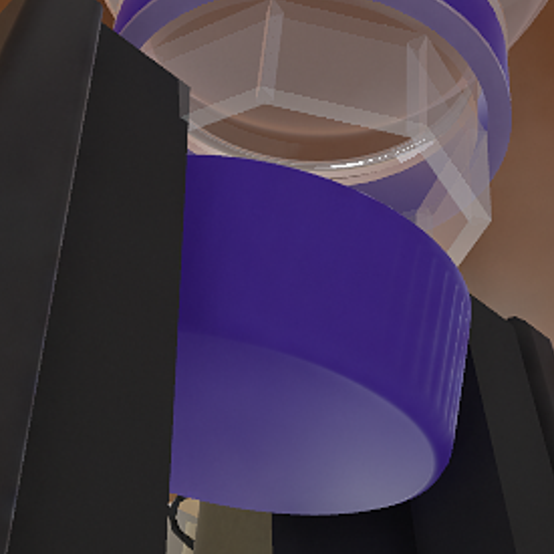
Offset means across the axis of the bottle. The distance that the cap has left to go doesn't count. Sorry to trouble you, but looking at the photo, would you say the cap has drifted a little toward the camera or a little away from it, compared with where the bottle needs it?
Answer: away
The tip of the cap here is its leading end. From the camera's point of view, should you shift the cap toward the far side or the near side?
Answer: The near side
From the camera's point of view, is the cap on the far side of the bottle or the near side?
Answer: The far side
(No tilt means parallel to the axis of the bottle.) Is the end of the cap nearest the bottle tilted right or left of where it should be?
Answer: right
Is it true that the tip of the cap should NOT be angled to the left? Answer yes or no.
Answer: no
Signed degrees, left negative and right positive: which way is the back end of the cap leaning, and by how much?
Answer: -5°
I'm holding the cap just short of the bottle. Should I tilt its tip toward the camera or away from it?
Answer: Away from the camera.
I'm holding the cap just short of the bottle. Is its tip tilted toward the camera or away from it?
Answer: Toward the camera.
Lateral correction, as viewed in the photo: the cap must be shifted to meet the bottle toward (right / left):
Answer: Right
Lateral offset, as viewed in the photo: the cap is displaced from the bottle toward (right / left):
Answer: Left
